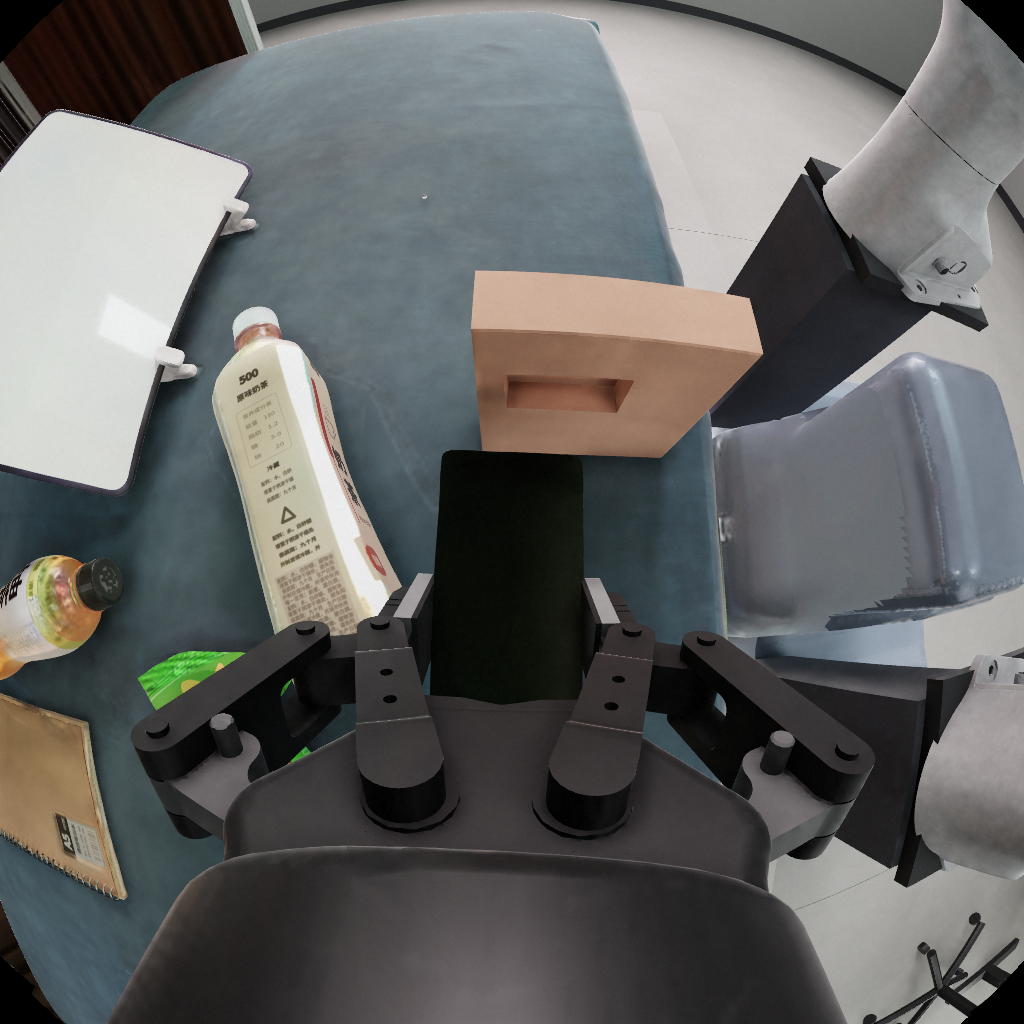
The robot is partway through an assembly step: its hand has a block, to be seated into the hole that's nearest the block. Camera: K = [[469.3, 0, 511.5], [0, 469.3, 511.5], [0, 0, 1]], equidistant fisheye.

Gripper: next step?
Swing the block's back end 2.5° further from the camera, pivoting on its leading end. Roll it 2.9° anticlockwise, as seen from its back end. Move the block 21.0 mm to the right and 7.8 mm further from the camera. Then push it straight in.

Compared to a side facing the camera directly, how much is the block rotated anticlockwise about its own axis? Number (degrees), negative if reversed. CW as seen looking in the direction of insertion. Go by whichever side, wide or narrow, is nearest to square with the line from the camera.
-3.8

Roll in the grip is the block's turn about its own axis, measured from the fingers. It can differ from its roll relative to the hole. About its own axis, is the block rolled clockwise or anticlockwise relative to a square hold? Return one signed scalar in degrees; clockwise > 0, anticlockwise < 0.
4.7

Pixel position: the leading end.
(510, 465)

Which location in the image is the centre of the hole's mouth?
(564, 394)

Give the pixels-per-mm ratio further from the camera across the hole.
1.1

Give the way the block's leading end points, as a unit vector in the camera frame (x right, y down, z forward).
[0.03, -0.97, 0.25]

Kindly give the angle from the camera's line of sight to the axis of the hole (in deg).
63.6°

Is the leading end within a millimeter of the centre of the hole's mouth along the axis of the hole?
No

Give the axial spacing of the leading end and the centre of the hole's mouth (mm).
32.8 mm

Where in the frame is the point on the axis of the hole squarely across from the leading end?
(566, 471)

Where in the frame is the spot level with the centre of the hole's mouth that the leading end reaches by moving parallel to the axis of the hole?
(511, 385)
